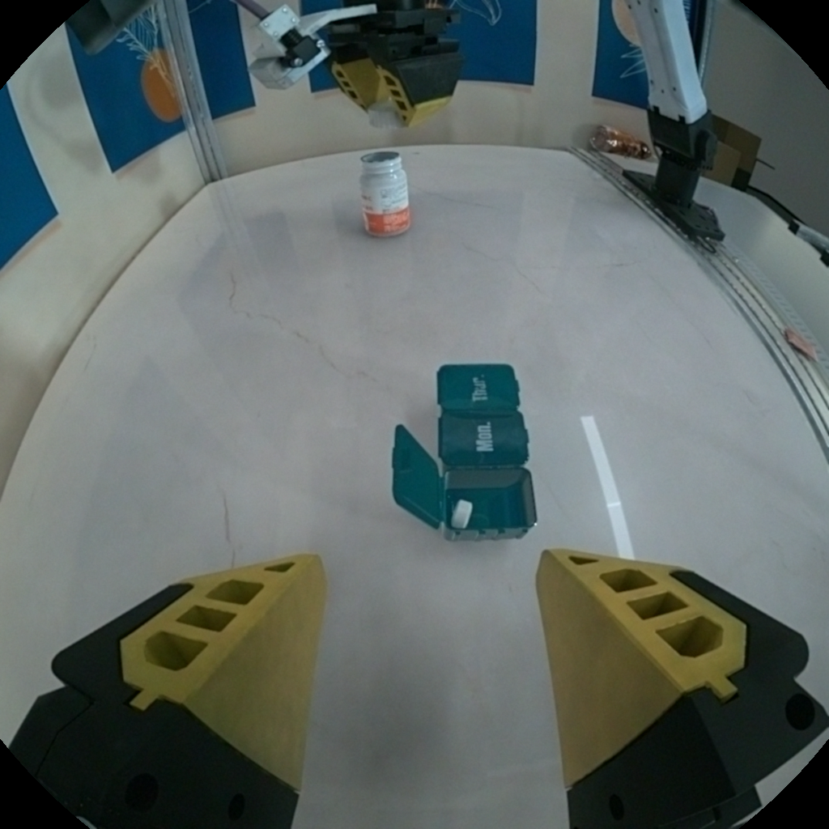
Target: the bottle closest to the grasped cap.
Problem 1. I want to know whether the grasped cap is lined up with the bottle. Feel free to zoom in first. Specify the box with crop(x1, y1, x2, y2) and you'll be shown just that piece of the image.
crop(330, 70, 460, 200)
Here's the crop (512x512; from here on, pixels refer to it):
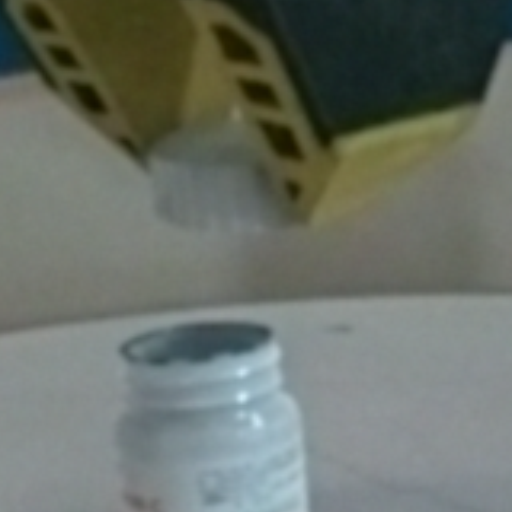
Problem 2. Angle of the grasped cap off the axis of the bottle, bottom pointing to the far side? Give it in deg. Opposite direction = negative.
9
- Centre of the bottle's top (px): (196, 339)
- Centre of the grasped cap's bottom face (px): (256, 202)
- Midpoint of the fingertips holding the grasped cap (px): (260, 209)
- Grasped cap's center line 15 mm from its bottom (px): (252, 139)
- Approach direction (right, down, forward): [0.05, 0.56, 0.82]
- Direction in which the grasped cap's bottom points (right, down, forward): [0.03, 0.43, 0.90]
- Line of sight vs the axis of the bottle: 76°
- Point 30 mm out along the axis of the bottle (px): (183, 220)
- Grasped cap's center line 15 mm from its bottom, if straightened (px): (251, 137)
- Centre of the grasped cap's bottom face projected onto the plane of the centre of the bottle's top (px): (268, 349)
